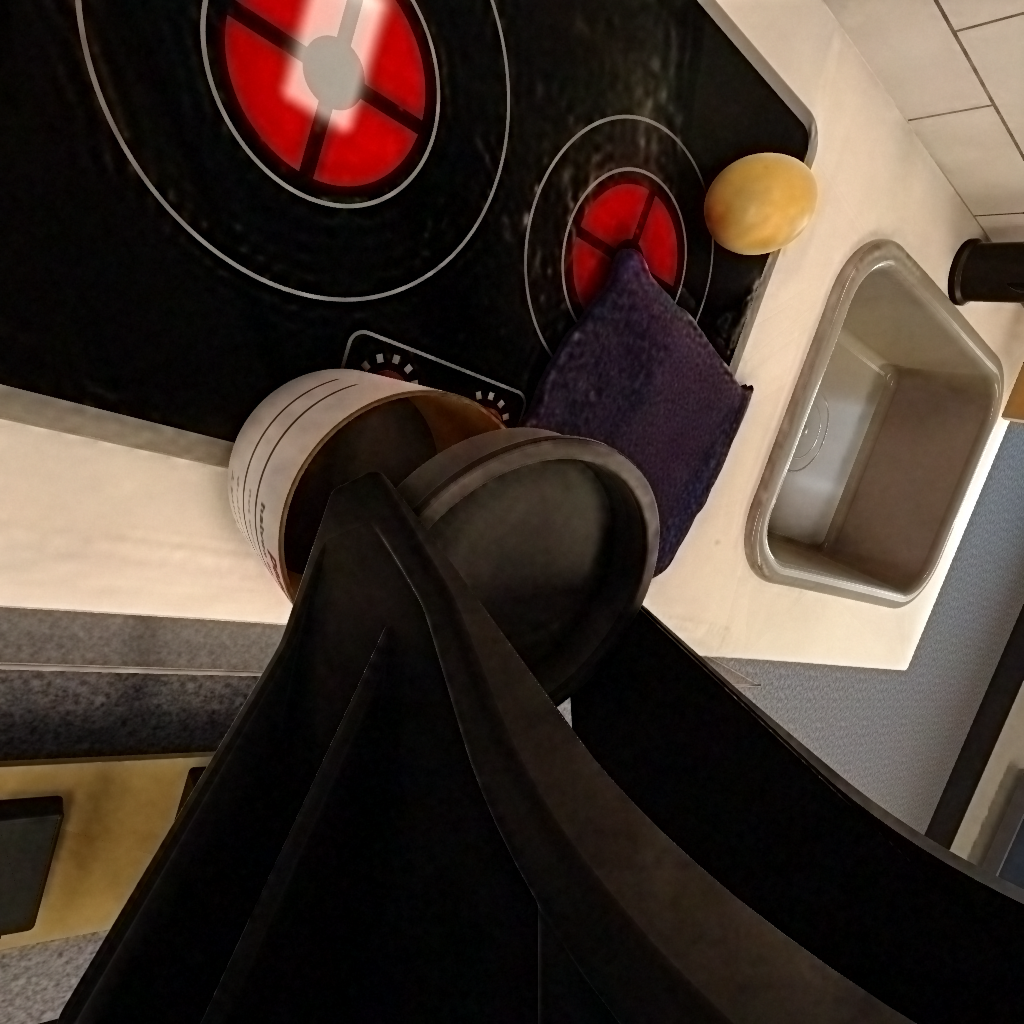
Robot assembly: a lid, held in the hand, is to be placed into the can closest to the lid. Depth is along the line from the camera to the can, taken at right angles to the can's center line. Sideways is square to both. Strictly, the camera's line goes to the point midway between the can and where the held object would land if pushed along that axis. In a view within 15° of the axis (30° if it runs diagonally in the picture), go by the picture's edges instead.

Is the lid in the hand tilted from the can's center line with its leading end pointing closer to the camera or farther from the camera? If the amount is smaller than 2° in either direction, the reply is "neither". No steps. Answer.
closer

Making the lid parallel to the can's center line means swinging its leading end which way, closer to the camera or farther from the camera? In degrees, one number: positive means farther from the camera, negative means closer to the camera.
5

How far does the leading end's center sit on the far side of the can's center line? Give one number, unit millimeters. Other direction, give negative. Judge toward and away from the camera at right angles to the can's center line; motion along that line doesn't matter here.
0.2

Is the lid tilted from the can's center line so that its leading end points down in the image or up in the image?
up
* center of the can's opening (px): (419, 529)
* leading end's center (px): (490, 572)
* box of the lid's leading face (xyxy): [340, 427, 610, 697]
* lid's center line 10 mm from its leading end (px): (518, 599)
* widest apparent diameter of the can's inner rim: 271 px
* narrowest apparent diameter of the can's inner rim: 227 px
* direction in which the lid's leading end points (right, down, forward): [-0.53, -0.44, 0.72]
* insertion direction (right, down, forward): [-0.57, -0.28, 0.77]
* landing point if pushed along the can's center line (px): (421, 528)
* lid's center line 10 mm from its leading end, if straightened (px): (519, 591)
